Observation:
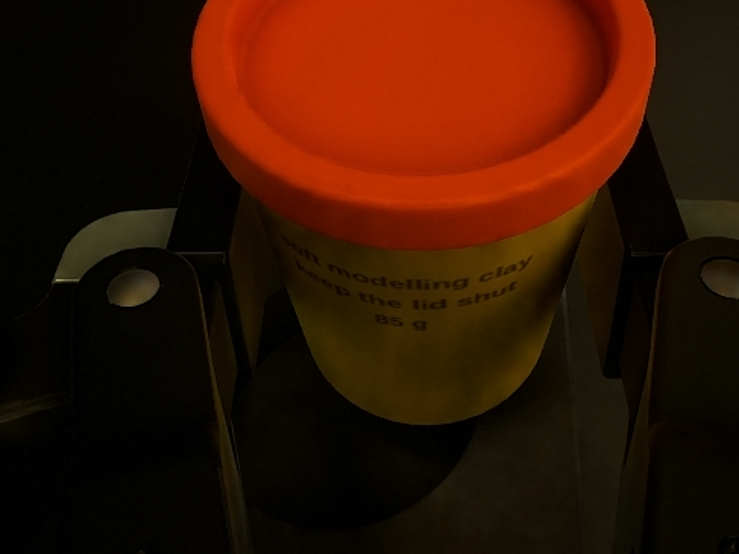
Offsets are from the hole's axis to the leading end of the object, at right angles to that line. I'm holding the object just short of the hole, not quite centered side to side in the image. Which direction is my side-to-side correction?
Leftward.
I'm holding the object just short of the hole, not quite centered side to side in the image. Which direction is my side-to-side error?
Rightward.
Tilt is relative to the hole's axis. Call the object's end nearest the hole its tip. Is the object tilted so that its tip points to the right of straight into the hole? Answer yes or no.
no
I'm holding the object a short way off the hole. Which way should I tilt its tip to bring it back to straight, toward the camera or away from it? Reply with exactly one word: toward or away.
toward
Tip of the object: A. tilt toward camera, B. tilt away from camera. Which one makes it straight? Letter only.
A
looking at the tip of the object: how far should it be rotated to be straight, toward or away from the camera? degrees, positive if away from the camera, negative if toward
-2°
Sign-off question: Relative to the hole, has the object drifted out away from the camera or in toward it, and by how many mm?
Out away from the camera, 6.6 mm
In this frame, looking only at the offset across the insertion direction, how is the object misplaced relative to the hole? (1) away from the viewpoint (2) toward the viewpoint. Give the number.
1
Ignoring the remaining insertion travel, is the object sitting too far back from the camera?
Yes.
